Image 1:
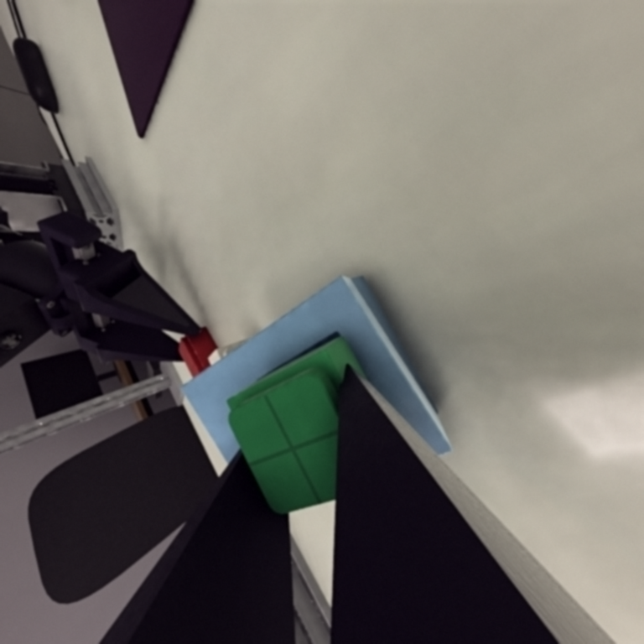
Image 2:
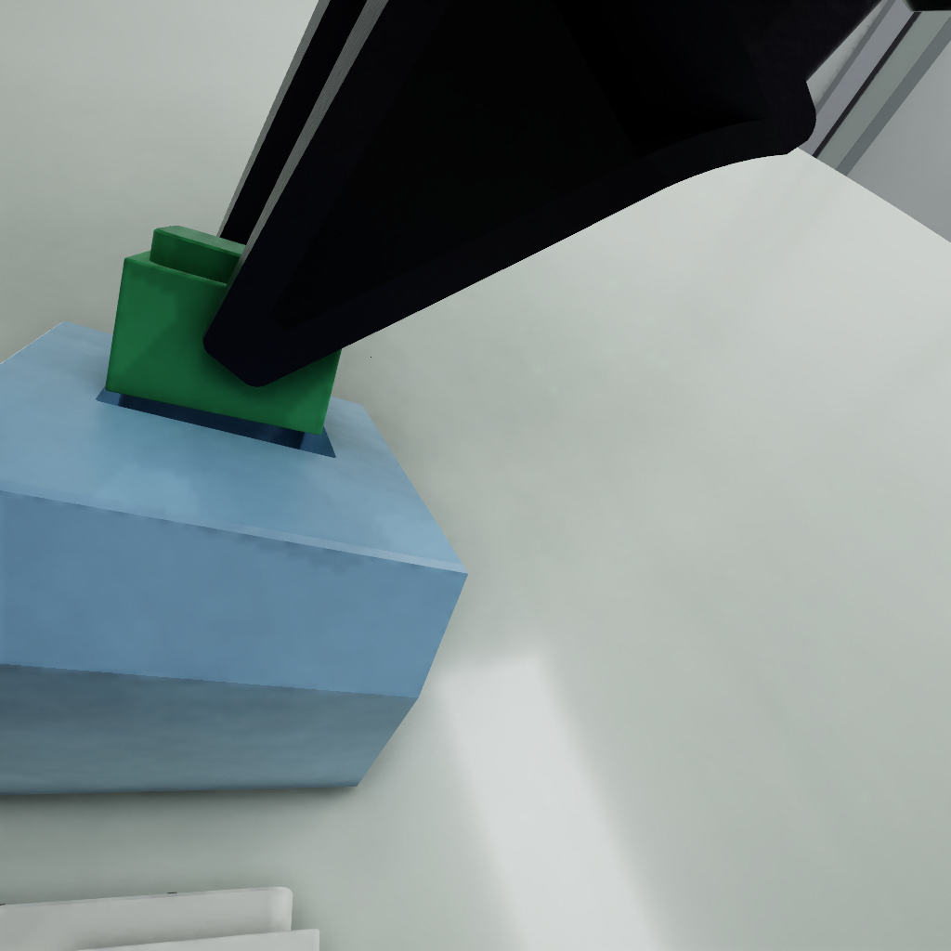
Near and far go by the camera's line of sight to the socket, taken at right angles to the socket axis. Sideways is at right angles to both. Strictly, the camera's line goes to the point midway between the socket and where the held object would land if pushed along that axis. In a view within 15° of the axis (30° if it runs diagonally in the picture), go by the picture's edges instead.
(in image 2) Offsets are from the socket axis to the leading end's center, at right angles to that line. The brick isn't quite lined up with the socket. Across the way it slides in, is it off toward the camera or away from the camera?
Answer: away

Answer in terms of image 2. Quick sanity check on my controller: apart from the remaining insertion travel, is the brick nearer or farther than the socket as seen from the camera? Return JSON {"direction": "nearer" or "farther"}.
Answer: {"direction": "farther"}

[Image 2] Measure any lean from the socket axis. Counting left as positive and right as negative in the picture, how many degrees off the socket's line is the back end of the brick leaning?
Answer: 3°
